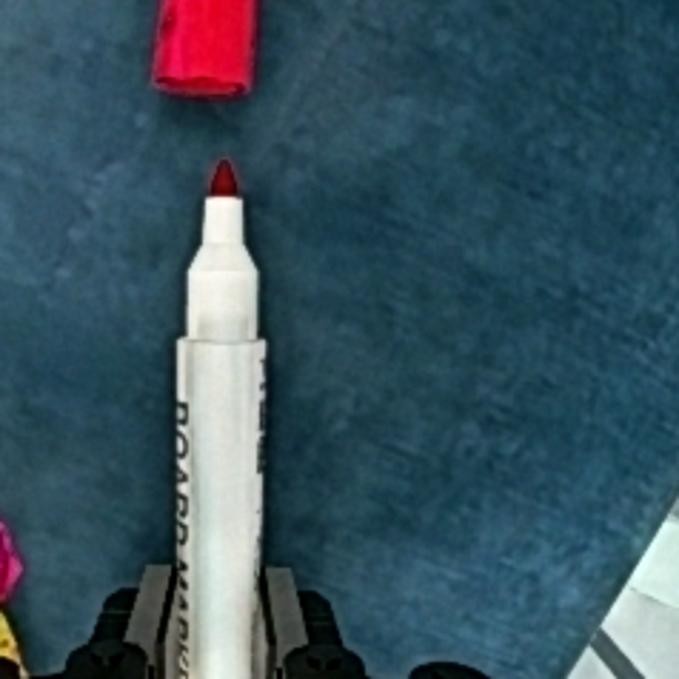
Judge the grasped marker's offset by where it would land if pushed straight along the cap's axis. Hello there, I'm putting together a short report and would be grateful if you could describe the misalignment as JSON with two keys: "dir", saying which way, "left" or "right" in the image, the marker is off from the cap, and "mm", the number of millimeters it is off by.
{"dir": "right", "mm": 5.2}
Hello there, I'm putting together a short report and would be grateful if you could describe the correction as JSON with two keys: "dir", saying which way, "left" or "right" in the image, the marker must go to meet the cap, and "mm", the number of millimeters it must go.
{"dir": "left", "mm": 5.2}
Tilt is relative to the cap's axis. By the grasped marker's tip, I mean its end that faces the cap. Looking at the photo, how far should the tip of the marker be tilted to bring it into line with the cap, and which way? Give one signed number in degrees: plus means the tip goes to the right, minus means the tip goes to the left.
4°
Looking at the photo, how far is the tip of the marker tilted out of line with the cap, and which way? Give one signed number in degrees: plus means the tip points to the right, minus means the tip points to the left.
-4°
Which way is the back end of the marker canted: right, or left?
It's canted right.
